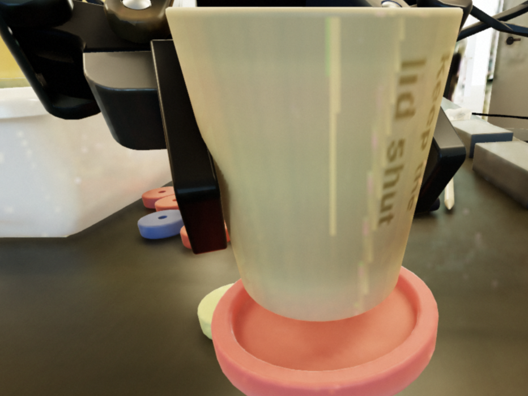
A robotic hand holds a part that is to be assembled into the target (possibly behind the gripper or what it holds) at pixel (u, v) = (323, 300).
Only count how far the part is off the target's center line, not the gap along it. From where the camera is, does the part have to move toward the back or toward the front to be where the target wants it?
front
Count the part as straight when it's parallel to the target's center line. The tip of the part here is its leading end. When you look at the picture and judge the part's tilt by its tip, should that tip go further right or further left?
The tip should go further right.
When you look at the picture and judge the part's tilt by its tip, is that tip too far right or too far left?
The tip is too far left.
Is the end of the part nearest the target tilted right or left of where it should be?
left
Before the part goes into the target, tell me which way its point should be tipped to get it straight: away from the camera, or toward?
Toward
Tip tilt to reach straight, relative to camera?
7° toward the camera.
